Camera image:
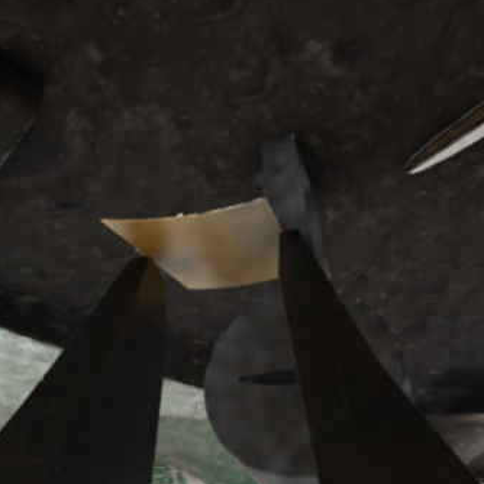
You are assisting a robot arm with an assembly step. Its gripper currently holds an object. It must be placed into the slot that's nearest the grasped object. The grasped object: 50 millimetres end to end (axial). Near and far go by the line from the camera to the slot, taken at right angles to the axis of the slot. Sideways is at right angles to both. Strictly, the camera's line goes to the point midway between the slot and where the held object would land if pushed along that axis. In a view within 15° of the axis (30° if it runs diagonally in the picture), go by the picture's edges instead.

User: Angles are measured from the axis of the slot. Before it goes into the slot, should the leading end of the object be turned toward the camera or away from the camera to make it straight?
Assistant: toward
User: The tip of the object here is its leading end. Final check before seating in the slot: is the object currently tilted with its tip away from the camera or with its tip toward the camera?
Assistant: It is tilted with its tip 16.0° away from the camera.
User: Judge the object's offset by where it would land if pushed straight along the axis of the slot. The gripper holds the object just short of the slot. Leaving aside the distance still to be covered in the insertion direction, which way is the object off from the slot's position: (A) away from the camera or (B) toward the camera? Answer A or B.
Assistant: A
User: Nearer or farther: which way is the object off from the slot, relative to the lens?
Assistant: Farther
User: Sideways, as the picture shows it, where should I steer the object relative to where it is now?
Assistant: Further right
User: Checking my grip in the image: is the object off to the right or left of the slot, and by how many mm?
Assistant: Left, 0.7 mm
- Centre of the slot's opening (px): [299, 375]
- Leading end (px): [245, 282]
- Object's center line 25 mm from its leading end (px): [212, 252]
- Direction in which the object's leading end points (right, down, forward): [0.32, 0.29, 0.90]
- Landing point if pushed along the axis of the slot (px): [268, 325]
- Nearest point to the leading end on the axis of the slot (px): [277, 335]
